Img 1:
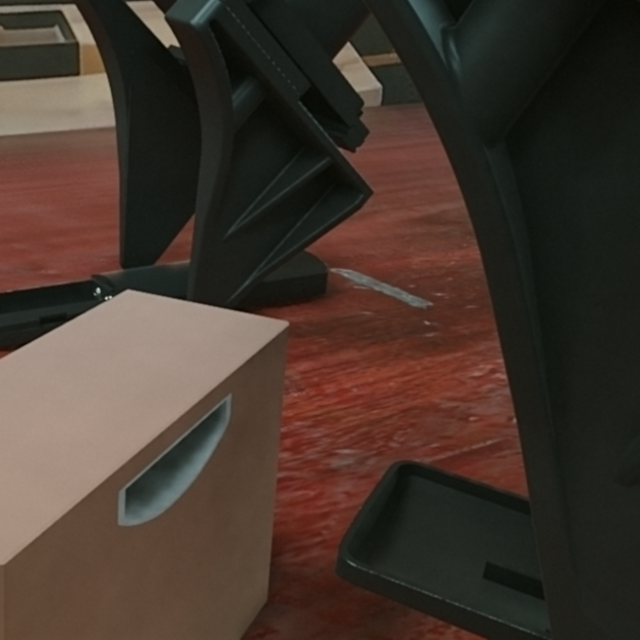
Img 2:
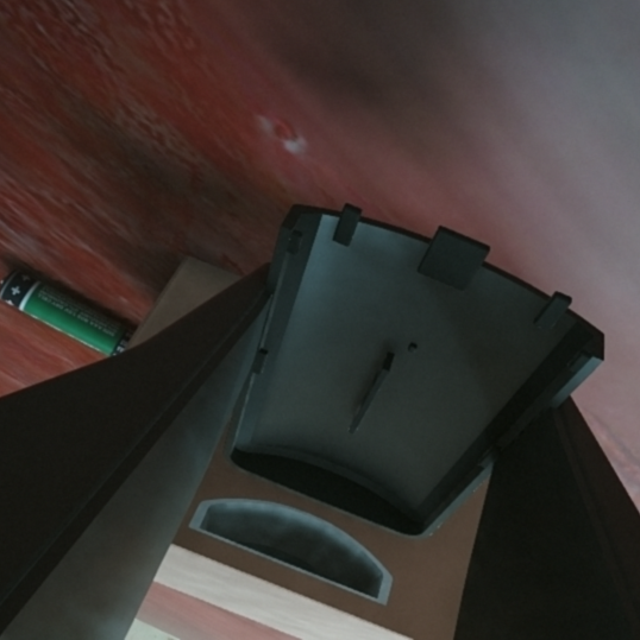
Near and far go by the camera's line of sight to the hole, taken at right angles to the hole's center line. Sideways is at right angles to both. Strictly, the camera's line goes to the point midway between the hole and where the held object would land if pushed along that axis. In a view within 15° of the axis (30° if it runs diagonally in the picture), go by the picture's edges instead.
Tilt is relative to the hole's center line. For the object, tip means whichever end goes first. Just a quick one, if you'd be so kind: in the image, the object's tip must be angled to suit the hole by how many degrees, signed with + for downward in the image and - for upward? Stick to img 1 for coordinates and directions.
+5°
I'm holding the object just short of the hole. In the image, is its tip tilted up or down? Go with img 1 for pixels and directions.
Up
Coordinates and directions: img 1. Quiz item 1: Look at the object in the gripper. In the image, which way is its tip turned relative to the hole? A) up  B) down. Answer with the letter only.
A
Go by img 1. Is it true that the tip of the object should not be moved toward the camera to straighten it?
Yes
